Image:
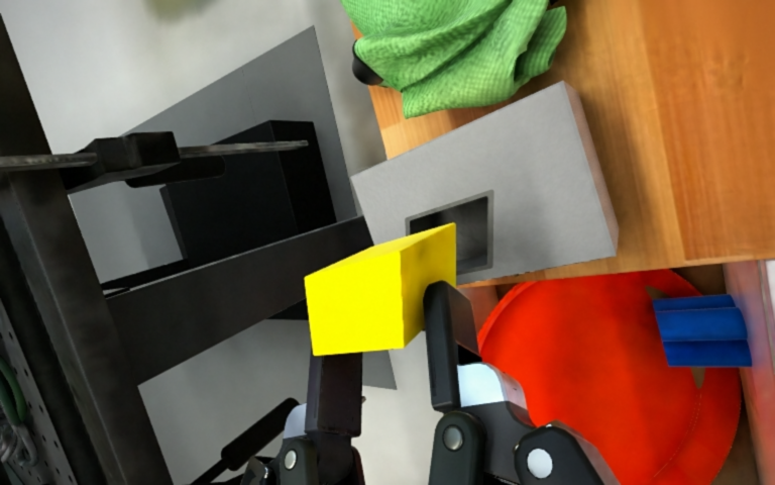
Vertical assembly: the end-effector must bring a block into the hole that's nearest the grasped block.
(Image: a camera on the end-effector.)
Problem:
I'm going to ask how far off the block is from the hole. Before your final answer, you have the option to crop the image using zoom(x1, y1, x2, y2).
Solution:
zoom(290, 150, 510, 370)
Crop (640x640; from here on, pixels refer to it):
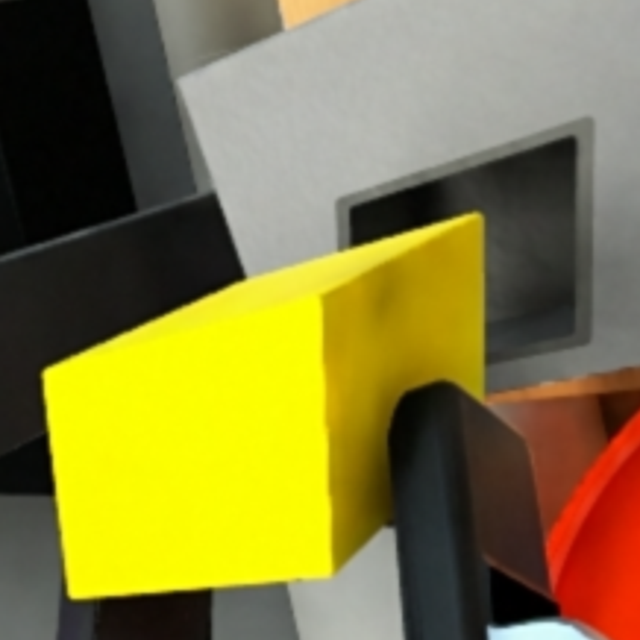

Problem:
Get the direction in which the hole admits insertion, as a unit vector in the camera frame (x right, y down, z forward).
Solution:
[0.52, -0.24, 0.82]

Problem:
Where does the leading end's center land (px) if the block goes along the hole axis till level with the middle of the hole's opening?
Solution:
(453, 289)

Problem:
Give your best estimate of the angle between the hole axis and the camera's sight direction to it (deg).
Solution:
27.3

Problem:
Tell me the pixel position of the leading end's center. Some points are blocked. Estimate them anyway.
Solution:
(357, 351)

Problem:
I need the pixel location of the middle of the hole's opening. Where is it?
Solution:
(456, 268)

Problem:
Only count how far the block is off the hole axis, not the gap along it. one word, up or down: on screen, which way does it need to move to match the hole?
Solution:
up

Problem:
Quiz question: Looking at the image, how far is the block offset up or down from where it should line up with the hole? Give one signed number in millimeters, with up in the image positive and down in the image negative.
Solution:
-4 mm

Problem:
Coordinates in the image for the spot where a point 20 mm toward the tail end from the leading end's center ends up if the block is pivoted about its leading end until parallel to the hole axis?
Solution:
(279, 402)

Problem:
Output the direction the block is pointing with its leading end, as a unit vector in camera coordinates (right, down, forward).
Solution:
[0.52, -0.24, 0.82]

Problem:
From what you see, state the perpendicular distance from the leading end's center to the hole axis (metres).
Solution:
0.004
